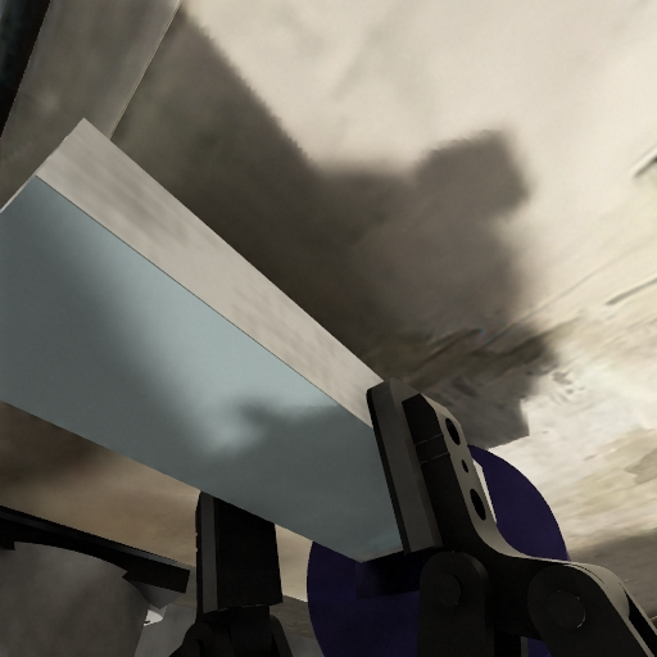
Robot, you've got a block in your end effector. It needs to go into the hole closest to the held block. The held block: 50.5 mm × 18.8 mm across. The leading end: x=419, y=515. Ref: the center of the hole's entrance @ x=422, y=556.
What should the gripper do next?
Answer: Tilt the block's back end 12° to the right and 4° toward the top of the picture, pivoting on its leading end. Shift the block 8 mm to the left and 3 mm toward the bottom of the picture. Then guide it straight in.
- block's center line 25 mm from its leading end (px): x=379, y=490
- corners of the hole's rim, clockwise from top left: x=354, y=538, x=488, y=512, x=504, y=578, x=356, y=599
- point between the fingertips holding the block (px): x=311, y=446
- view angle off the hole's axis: 26°
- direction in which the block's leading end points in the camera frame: [0.61, 0.54, 0.57]
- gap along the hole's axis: 25 mm
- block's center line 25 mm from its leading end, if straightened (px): x=393, y=480
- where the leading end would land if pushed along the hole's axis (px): x=441, y=544
